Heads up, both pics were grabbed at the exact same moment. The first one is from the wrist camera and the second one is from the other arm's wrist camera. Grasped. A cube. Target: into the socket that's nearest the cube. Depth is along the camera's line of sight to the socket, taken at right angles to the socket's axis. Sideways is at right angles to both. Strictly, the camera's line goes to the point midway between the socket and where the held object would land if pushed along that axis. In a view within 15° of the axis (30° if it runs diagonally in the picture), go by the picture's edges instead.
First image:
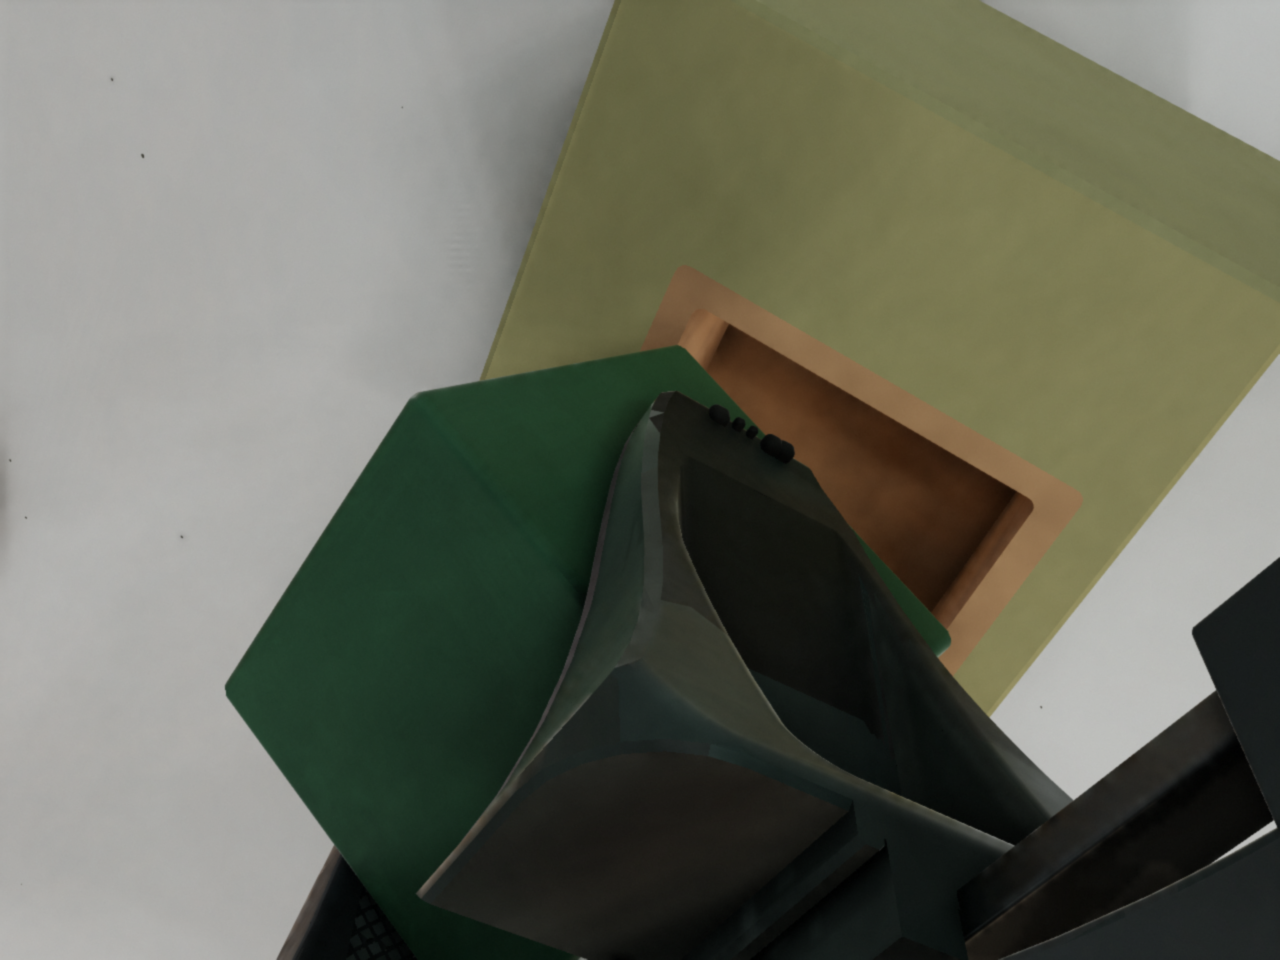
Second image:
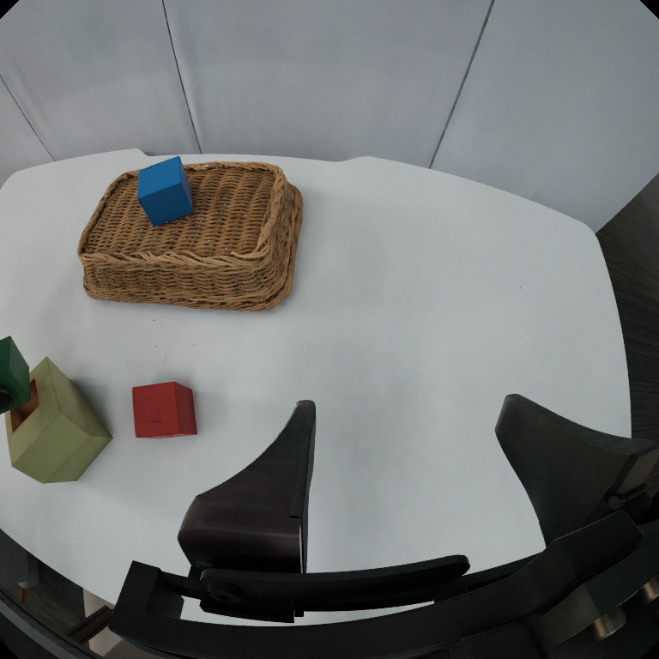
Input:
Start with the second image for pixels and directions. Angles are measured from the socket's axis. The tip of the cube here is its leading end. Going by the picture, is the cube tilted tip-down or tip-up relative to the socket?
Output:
tip-down
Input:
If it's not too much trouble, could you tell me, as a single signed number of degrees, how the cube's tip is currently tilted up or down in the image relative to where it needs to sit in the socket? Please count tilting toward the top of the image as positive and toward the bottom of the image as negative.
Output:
-9°
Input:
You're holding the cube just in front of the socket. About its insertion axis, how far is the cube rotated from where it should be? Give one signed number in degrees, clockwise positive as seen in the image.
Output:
+9°
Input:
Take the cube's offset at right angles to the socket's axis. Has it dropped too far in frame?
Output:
No
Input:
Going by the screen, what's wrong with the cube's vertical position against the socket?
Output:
It's high
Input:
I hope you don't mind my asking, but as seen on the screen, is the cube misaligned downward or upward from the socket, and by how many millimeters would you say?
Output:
Upward, 4 mm
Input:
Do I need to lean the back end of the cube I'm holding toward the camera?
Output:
No.
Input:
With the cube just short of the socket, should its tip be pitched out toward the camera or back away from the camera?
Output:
Out toward the camera
